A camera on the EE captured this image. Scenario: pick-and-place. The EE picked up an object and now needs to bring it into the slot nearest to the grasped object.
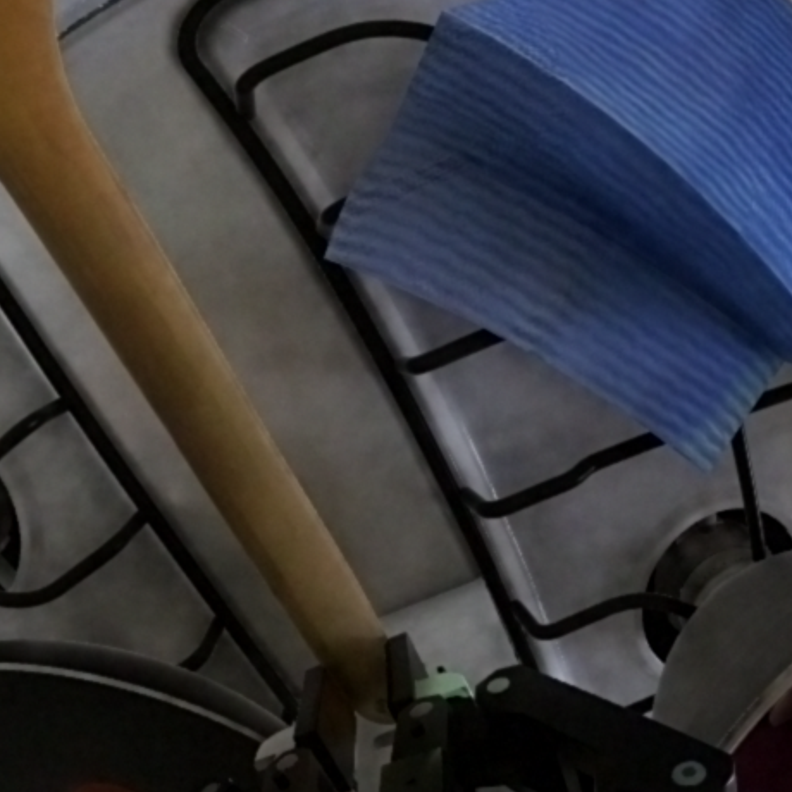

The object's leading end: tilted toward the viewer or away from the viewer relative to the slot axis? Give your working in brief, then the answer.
If it were straight, the object would be seen about 54° from end-on
It's seen about 43° from end-on
Its rear end leans 54 - 43 = 11° toward the viewer, so its leading end points away from the viewer
Final answer: away
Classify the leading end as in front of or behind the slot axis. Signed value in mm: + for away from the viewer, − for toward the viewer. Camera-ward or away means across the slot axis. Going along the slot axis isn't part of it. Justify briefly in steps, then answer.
Leading end at x=394, y=717, slot at x=403, y=733
Gap along the axis ≈ 6.1 mm
Pushed straight in, it lands at x=401, y=730
Its miss has a component of 3.3 px away from the viewer
Scale that way ≈ 1.91 px/mm
Offset = 3.3 / 1.91 = 1.7 mm
Final answer: 1.7
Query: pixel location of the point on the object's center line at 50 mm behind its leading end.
x=323, y=605
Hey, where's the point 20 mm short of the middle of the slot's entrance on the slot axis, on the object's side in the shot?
x=378, y=686
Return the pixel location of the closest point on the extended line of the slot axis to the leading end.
x=396, y=719
